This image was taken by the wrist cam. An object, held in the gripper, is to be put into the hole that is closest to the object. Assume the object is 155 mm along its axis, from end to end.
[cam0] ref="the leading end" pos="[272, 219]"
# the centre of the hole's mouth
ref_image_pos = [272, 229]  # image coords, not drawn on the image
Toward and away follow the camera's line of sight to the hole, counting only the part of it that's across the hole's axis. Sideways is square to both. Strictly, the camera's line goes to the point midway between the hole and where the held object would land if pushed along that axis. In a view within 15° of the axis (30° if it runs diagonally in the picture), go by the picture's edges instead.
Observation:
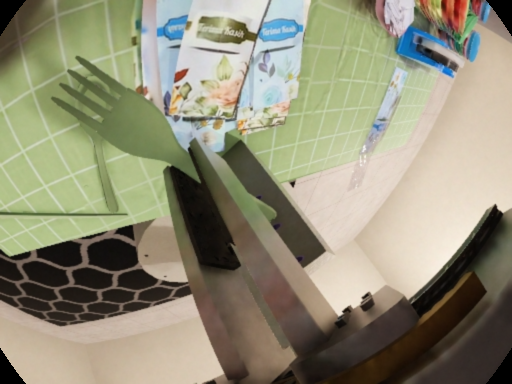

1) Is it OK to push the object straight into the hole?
Not yet. Tilt the object's back end 3° toward the camera, pivoting on its leading end. Shift the object 7.1 mm down in the image and 4.9 mm away from the camera. Then guide it straight in.
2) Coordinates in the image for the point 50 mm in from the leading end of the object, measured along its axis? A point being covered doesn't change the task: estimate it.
[234, 194]
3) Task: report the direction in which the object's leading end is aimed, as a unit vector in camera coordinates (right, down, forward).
[0.51, 0.39, 0.77]
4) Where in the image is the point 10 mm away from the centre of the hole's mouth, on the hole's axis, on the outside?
[267, 227]
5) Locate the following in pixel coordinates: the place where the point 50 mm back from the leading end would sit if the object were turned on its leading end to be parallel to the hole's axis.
[235, 198]
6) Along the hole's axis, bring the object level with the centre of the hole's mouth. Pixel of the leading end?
[281, 224]
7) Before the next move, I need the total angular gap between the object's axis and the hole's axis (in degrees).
3°
